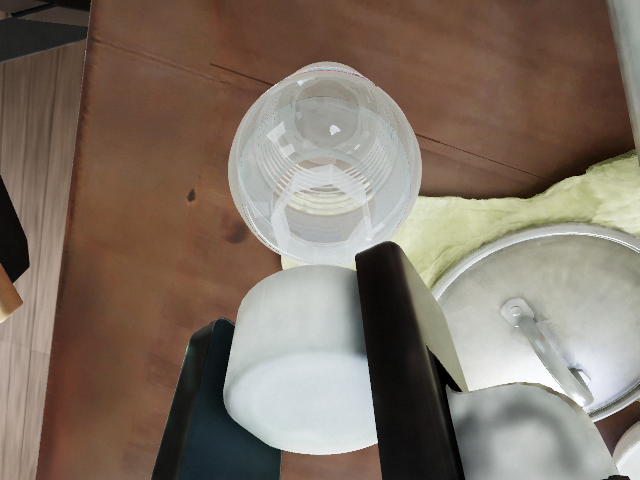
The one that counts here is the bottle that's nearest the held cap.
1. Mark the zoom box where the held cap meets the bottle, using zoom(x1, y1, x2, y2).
zoom(110, 120, 460, 470)
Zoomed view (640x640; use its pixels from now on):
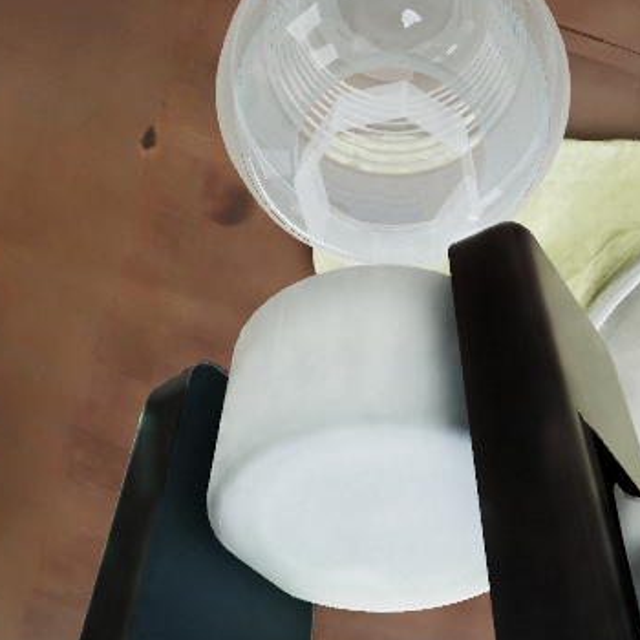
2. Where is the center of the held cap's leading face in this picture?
(383, 377)
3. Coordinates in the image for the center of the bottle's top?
(389, 196)
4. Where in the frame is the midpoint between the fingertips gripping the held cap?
(370, 359)
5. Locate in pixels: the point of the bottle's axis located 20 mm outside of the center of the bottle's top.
(386, 267)
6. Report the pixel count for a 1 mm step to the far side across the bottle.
7.2
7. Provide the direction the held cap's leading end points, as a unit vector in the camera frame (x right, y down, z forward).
[0.01, -0.60, 0.80]
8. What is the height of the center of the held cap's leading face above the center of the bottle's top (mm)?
28.9 mm
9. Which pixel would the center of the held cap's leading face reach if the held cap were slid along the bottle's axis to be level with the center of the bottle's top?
(387, 250)
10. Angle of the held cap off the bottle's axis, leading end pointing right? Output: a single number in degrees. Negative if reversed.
-1.0
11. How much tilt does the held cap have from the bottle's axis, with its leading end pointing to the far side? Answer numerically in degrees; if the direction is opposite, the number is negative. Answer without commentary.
-13.3
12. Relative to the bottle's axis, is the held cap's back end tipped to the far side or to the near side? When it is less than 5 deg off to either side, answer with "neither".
Far side
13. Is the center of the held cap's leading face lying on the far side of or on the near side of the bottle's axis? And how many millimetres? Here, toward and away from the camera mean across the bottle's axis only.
Far side, 7.7 mm
